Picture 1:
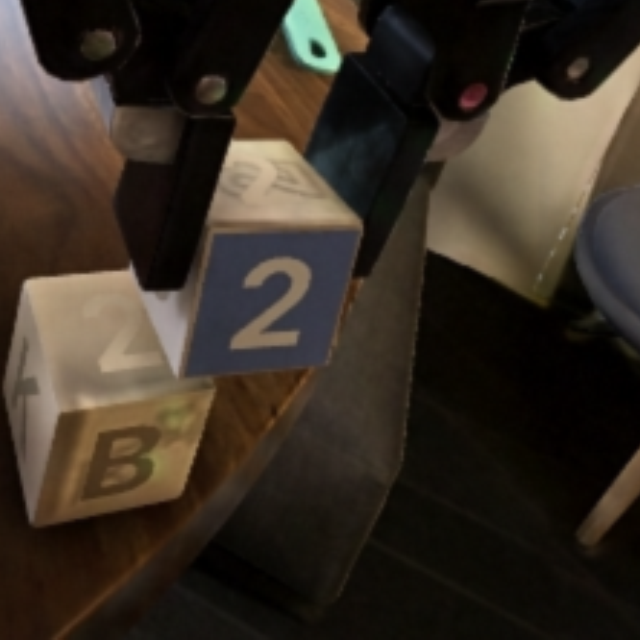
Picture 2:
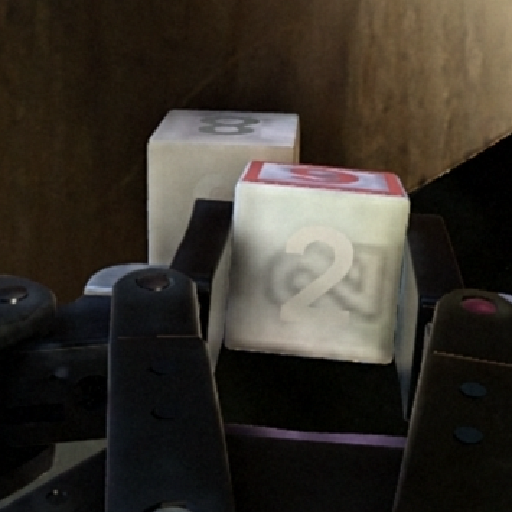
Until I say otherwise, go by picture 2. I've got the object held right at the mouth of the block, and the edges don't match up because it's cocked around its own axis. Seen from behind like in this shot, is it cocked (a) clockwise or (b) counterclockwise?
a
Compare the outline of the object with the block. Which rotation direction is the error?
Clockwise
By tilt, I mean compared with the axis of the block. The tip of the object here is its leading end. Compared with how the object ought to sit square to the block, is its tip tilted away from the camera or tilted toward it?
Away from the camera
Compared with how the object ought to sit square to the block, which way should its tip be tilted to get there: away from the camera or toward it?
Toward it
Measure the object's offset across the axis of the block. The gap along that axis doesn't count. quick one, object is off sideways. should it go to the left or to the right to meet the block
to the left
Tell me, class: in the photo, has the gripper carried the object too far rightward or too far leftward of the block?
It has carried it too far rightward.
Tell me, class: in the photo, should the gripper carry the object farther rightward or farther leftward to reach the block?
It should carry it farther leftward.
